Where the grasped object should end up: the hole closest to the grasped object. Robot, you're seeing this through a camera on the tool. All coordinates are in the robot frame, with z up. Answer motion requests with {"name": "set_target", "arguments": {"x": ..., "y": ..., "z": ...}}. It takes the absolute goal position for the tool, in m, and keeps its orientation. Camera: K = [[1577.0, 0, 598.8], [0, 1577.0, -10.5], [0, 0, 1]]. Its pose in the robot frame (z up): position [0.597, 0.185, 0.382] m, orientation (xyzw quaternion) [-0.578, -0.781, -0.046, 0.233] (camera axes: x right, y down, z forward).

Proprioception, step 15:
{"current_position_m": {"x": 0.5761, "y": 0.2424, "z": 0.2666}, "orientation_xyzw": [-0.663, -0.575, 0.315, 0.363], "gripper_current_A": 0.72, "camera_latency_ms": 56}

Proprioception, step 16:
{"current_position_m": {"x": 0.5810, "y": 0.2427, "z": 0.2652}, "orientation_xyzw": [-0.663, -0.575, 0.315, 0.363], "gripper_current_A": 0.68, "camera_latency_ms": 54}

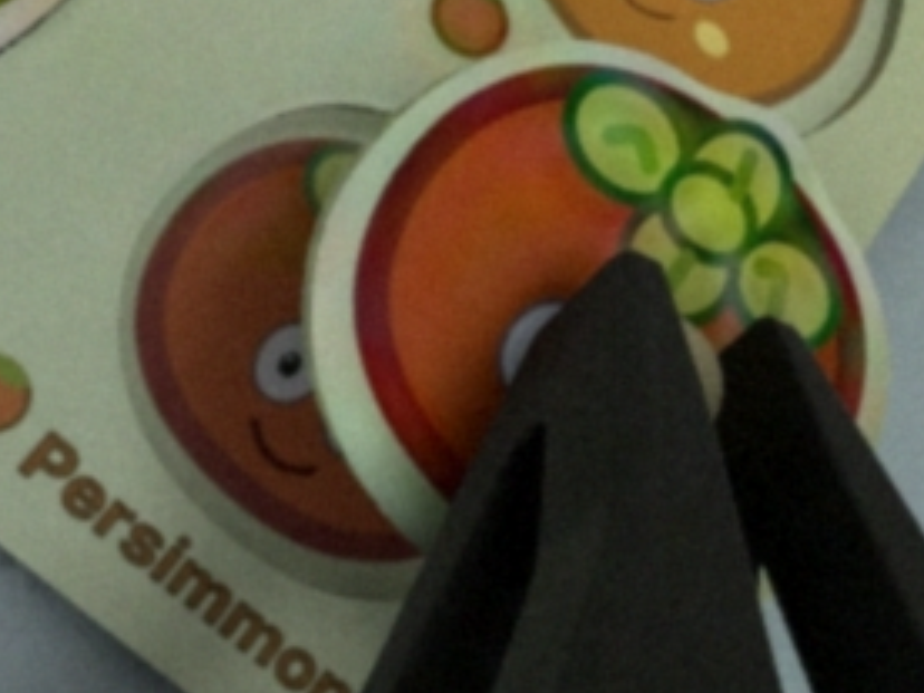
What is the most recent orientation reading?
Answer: [-0.663, -0.575, 0.315, 0.363]
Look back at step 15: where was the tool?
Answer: {"x": 0.5761, "y": 0.2424, "z": 0.2666}
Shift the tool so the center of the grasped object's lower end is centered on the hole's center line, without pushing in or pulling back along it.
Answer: {"name": "set_target", "arguments": {"x": 0.5847, "y": 0.2349, "z": 0.2652}}
